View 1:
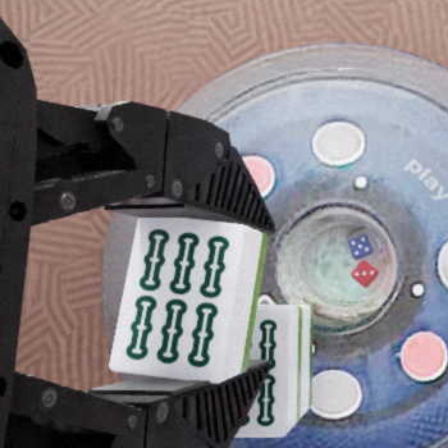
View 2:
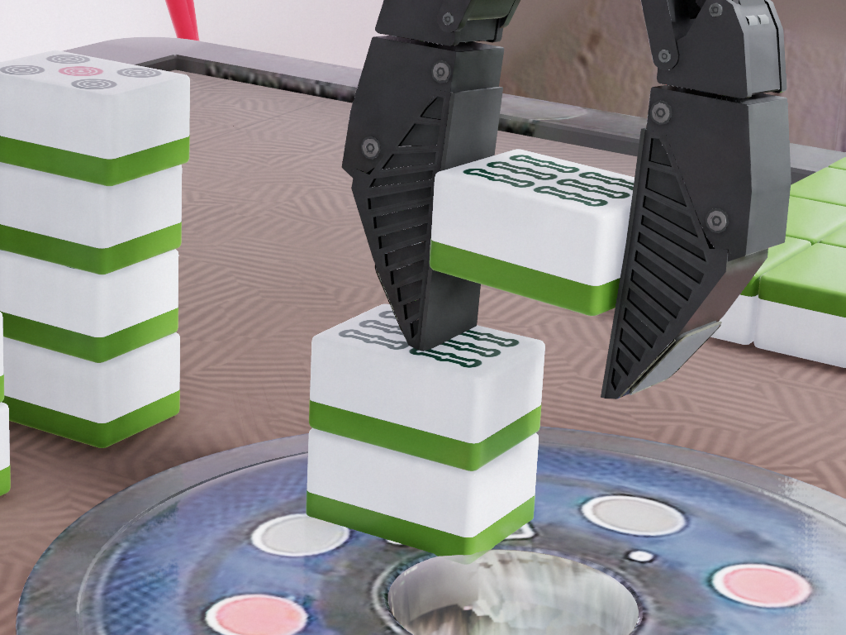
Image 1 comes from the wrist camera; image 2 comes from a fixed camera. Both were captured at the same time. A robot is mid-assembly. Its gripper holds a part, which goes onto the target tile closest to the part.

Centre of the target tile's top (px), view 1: [242, 372]
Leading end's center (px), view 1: [210, 296]
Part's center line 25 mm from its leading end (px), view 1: [178, 296]
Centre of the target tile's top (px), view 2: [429, 337]
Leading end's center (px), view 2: [549, 277]
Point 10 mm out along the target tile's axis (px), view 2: [431, 300]
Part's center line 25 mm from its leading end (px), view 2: [557, 179]
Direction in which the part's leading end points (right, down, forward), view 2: [-0.05, 0.94, 0.33]
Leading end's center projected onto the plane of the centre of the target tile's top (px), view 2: [544, 356]
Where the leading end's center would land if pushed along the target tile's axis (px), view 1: [230, 295]
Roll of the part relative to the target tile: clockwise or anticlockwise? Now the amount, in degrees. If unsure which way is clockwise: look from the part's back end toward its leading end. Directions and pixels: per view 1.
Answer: Clockwise, 7°
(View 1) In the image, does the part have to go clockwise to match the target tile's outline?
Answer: No.
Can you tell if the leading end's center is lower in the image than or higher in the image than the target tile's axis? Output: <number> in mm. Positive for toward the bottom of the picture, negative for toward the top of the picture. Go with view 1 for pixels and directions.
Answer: -30.3
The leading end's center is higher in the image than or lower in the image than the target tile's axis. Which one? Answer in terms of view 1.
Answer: Higher
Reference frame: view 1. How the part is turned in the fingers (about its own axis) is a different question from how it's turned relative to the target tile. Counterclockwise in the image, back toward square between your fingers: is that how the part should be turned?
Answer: Yes
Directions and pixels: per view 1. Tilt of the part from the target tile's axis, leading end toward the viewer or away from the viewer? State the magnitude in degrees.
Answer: 0°
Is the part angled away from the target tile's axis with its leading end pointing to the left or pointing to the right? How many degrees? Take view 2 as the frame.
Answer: 0°
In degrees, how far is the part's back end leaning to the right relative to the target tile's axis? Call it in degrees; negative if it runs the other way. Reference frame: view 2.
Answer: 0
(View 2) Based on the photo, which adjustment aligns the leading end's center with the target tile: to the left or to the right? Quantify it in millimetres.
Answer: Left, 29.0 mm
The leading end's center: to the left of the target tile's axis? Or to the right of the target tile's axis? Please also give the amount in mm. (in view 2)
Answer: Right, 29.0 mm
